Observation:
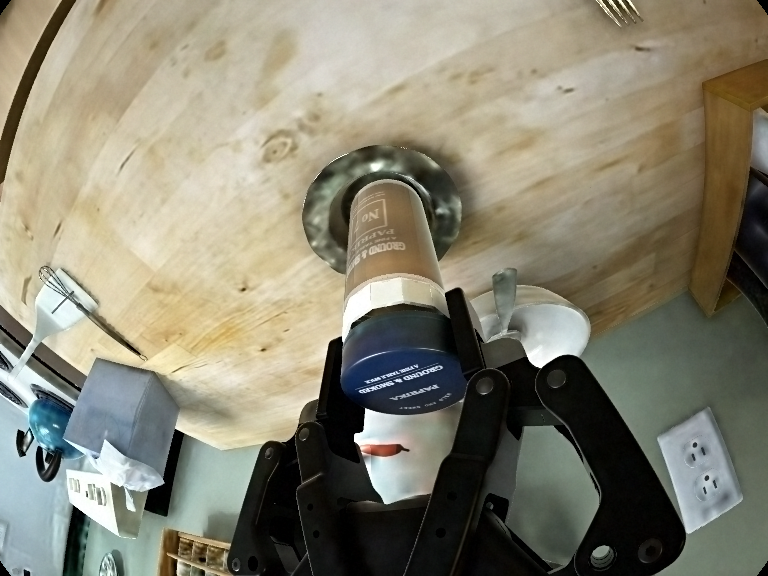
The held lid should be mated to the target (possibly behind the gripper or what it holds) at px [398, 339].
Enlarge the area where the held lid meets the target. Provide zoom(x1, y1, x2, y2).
zoom(270, 220, 520, 470)
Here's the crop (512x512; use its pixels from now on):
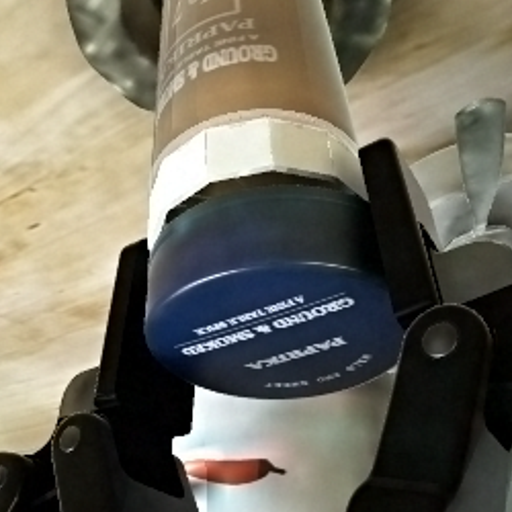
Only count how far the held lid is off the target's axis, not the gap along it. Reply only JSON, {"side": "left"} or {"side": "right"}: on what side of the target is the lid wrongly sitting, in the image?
{"side": "right"}
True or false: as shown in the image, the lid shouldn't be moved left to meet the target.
False
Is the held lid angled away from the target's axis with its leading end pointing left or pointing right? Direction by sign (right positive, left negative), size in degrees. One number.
3.5
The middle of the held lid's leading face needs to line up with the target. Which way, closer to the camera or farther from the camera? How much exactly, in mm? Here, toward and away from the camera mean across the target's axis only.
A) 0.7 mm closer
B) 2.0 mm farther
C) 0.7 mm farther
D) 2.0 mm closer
D
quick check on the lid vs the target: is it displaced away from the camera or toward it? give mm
away from the camera, 2.0 mm
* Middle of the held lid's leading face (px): (281, 273)
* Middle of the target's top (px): (263, 245)
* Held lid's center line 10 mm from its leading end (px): (283, 317)
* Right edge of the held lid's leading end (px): (412, 264)
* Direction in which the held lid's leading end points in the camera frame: [0.02, -0.69, 0.73]
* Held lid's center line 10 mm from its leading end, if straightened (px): (286, 317)
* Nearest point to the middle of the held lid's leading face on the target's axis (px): (266, 269)
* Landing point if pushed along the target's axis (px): (278, 249)
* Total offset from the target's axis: 3.5 mm
